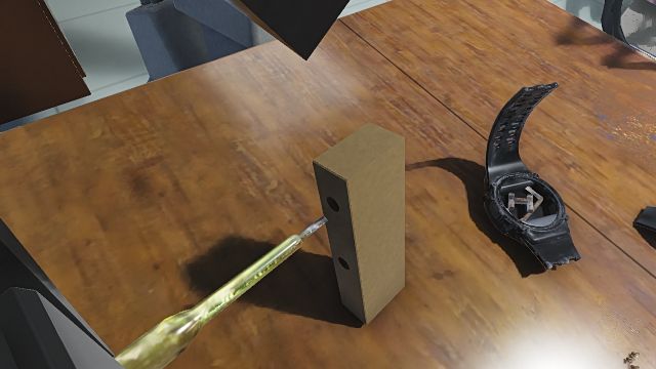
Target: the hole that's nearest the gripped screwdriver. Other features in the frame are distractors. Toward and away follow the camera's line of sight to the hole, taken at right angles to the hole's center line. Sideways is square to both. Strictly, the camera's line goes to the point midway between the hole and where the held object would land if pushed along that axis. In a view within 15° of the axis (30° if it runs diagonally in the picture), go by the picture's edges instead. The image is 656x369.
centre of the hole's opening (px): (332, 204)
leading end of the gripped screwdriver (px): (325, 218)
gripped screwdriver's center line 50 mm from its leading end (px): (218, 300)
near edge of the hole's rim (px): (336, 201)
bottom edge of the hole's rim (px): (338, 211)
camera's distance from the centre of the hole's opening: 14.4 cm
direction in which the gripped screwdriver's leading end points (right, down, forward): [0.73, -0.52, 0.45]
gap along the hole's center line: 3.2 mm
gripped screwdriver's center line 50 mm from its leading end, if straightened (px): (219, 302)
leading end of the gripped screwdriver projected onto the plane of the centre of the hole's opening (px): (331, 213)

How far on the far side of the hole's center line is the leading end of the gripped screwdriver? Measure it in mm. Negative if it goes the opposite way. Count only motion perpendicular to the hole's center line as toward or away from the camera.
6.6

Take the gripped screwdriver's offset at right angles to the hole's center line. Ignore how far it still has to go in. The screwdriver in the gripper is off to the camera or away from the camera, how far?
Away from the camera, 6.6 mm.

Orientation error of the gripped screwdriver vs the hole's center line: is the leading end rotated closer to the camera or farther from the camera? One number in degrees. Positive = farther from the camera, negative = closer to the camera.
1
